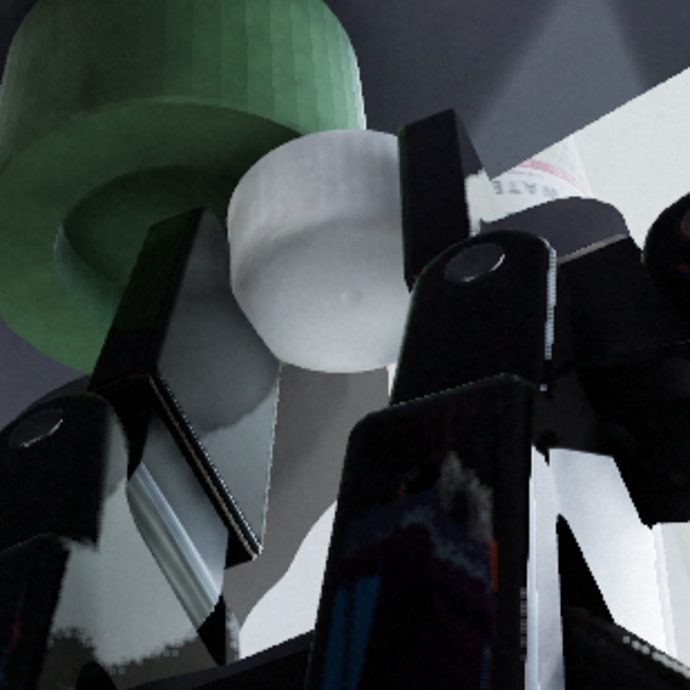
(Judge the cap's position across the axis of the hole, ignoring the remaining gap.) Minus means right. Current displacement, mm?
-20 mm

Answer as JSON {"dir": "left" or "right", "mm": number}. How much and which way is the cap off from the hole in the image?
{"dir": "right", "mm": 20}

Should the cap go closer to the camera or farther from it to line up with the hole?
Farther

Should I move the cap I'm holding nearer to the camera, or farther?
I should move it farther.
